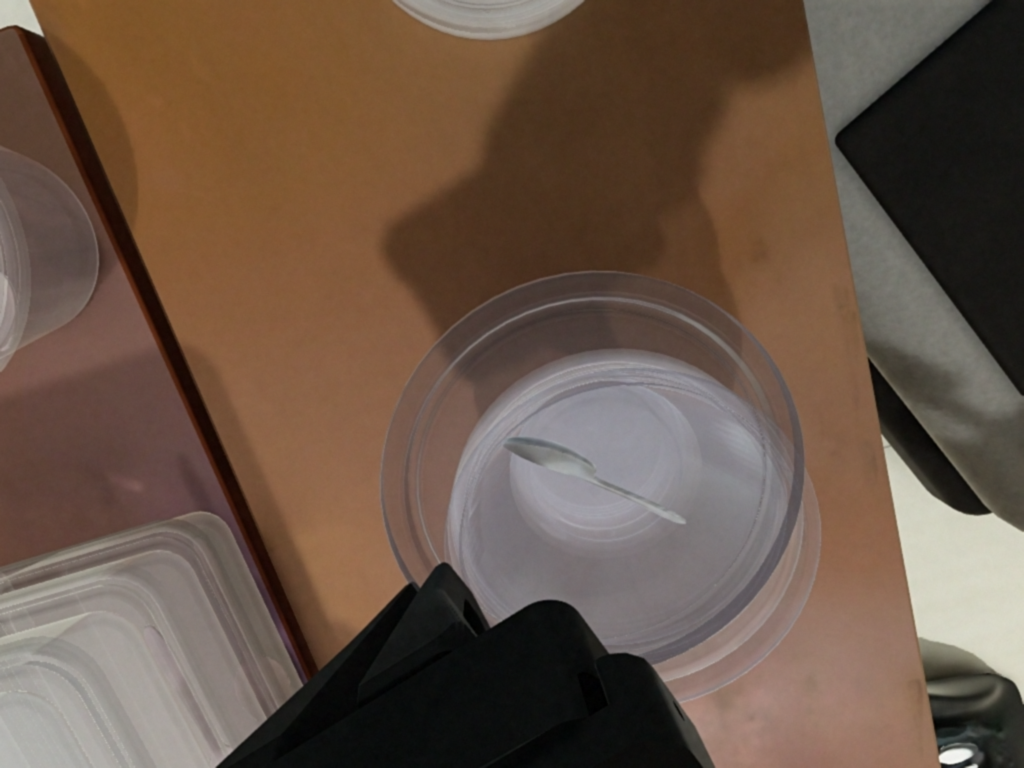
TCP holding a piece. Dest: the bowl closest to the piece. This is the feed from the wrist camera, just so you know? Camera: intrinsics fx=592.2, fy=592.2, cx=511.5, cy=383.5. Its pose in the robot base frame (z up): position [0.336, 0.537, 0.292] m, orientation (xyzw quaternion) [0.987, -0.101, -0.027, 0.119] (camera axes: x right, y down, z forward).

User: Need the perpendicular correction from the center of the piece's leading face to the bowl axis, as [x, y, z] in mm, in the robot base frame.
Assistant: [7.9, -29.4, 0.0]
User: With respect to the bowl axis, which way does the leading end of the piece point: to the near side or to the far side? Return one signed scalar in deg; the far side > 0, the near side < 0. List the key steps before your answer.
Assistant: If it were straight, the piece would be seen about 24° from end-on
It's seen about 24° from end-on
Its tail end leans 24 - 24 = 0°
=> 0
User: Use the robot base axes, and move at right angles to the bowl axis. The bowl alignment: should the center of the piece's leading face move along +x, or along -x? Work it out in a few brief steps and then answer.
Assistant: Move right ≈ 5.1 mm, along [1.00, 0.09, 0.00]
Move to the far side ≈ 30.0 mm, along [0.09, -1.00, 0.00]
x: 5.1 × 1.0 + 30.0 × 0.09 = 7.8 mm
=> +x
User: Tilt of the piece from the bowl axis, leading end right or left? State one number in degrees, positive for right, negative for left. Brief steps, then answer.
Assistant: Leading end at (591,481)
10 mm back along its center line: (598,494)
If it were straight, that would be at (595,495)
The difference has a component of 3.2 px right
At about 3.68 px/mm, that's 3.2 / 3.68 = 0.9 mm
Its tail end leans asin(0.9 / 10) = 5° that way, so its leading end points left
=> -5
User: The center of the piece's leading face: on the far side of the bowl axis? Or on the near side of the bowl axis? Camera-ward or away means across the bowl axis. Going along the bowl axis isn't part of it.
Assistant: near side
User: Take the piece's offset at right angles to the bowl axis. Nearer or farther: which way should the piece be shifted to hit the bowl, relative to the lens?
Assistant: Farther
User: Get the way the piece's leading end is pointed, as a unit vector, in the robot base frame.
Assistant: [-0.08, -0.01, -1.00]
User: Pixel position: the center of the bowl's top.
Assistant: (631,554)
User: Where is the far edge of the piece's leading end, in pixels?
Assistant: (642,653)
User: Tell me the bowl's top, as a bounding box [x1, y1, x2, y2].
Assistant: [445, 373, 821, 709]
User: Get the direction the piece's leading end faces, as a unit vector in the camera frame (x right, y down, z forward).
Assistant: [-0.05, -0.21, 0.98]
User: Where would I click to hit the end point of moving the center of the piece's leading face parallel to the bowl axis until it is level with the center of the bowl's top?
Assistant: (589,472)
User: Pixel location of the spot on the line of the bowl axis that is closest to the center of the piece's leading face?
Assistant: (634,566)
